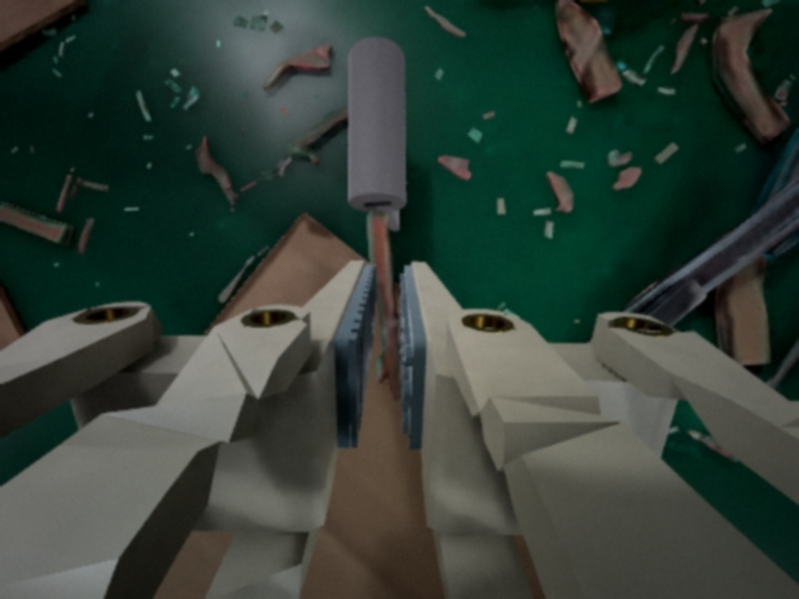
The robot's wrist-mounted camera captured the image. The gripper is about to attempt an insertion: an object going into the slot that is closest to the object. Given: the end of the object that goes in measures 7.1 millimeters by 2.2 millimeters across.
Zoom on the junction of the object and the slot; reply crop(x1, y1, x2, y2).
crop(310, 150, 470, 310)
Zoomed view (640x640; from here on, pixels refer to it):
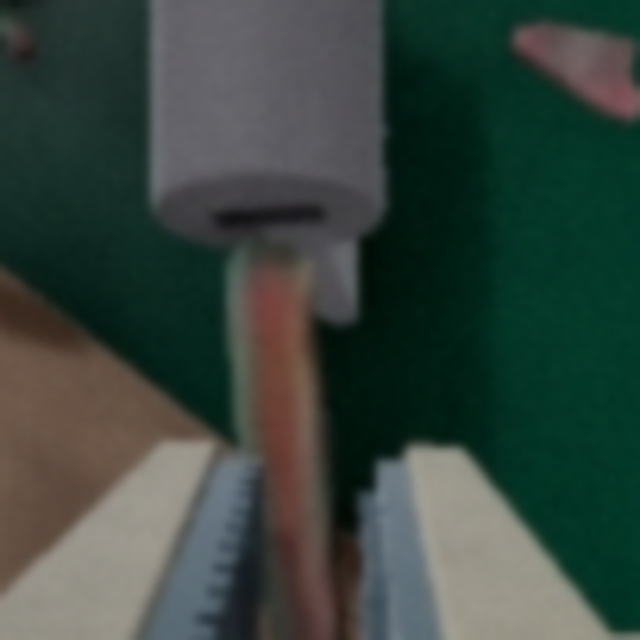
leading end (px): [263, 236]
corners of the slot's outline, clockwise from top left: [207, 211], [320, 203], [330, 221], [220, 228]
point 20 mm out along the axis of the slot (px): [270, 469]
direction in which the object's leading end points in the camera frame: [-0.11, -0.99, 0.06]
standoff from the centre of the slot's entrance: 2.2 mm
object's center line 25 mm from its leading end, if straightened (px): [265, 560]
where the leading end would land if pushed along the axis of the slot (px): [263, 208]

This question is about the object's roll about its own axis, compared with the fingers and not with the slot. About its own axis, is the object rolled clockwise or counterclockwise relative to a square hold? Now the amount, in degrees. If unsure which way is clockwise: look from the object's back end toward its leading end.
Unclear from this view: probably between 3 deg counterclockwise and 35 deg counterclockwise. I'd look again from closer, or from another side.

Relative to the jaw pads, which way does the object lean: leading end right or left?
left

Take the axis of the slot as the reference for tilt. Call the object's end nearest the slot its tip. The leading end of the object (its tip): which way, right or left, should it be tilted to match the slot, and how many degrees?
Right, 6°

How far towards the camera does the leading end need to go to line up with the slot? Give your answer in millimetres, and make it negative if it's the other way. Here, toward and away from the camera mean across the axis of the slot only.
-1.7

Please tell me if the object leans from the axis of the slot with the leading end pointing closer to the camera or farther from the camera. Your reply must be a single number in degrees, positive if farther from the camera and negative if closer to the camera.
-1

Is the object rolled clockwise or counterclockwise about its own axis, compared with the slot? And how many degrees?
Hard to tell from this view: probably between 28 deg clockwise and 4 deg counterclockwise. A closer look or another angle would help.
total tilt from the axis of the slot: 6 deg
